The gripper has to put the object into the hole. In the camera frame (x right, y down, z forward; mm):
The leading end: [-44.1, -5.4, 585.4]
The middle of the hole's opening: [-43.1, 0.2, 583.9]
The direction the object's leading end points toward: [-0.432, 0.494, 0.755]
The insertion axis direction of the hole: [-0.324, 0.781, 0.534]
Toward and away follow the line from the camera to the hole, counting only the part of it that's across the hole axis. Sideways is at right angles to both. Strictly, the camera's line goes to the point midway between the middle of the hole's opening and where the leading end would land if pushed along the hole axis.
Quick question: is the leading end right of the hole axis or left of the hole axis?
left

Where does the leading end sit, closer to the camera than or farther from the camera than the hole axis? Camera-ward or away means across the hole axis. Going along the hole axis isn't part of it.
farther

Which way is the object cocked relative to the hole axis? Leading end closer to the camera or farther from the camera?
farther

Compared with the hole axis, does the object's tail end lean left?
no
